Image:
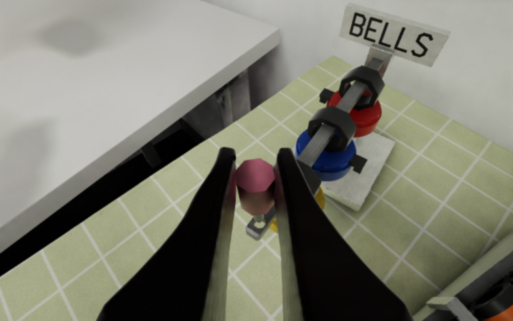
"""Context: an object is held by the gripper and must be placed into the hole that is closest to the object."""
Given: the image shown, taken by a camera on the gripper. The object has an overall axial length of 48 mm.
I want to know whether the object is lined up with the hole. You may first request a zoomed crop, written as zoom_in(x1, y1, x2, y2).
zoom_in(210, 180, 310, 280)
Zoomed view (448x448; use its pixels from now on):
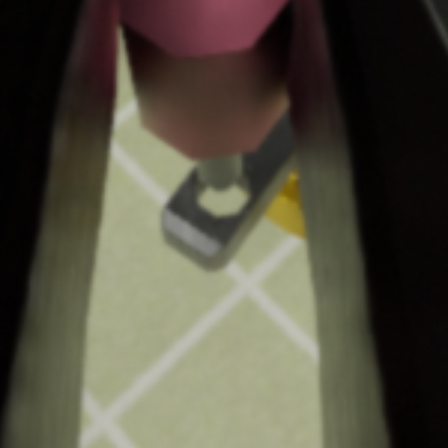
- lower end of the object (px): [220, 183]
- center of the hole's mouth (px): [222, 187]
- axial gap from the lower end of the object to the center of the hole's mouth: 2.4 mm
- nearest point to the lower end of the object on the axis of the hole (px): [222, 179]
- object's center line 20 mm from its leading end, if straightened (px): [216, 109]
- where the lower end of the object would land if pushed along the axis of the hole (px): [220, 191]
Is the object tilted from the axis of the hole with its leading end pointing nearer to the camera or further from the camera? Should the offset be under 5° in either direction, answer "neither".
neither
